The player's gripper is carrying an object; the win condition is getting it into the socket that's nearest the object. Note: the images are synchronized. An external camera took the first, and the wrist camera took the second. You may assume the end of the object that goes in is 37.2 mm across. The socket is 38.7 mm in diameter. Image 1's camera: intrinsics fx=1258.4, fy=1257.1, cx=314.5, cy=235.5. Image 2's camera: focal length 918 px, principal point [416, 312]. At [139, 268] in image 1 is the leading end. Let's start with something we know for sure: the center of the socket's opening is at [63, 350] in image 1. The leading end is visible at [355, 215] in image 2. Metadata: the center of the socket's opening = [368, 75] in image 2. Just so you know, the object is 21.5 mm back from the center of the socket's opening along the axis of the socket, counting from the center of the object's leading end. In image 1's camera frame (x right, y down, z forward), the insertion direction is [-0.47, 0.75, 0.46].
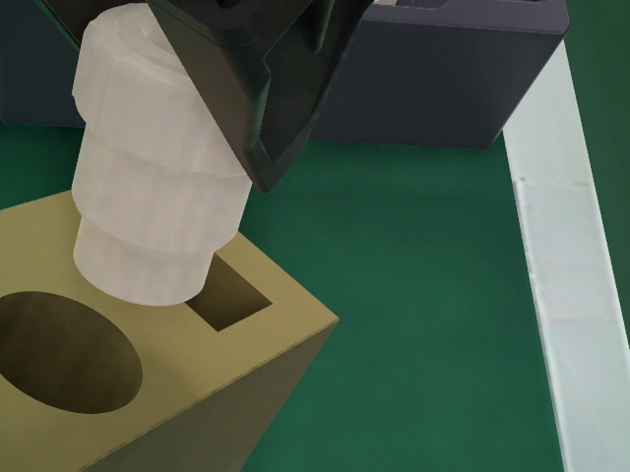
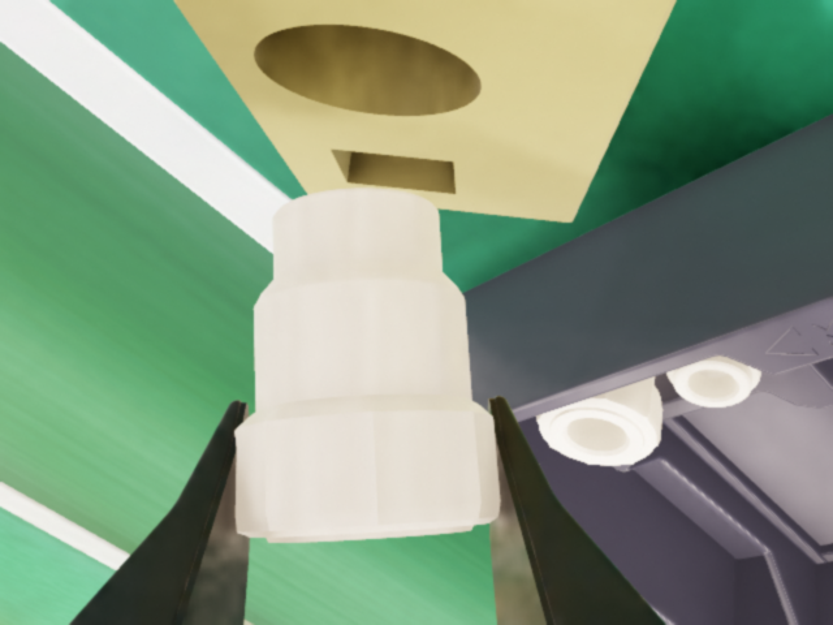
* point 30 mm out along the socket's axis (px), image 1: [116, 250]
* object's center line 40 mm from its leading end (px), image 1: [181, 111]
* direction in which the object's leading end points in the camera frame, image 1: [-0.29, 0.83, 0.47]
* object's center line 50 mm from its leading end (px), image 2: [368, 496]
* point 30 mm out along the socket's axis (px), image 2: [344, 247]
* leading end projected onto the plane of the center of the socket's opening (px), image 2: [371, 101]
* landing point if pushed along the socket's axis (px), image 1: [101, 336]
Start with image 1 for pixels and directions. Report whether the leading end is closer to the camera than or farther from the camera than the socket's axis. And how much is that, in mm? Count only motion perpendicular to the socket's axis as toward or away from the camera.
farther, 11.2 mm
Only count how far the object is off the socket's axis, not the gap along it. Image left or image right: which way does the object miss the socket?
Image right
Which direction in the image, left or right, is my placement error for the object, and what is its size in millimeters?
Right, 6.2 mm
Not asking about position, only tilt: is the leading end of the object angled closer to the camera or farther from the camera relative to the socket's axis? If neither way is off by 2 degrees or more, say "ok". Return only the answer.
ok
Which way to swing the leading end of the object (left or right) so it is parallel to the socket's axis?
left
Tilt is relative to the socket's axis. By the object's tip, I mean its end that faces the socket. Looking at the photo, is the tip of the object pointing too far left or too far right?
It's pointing too far right.
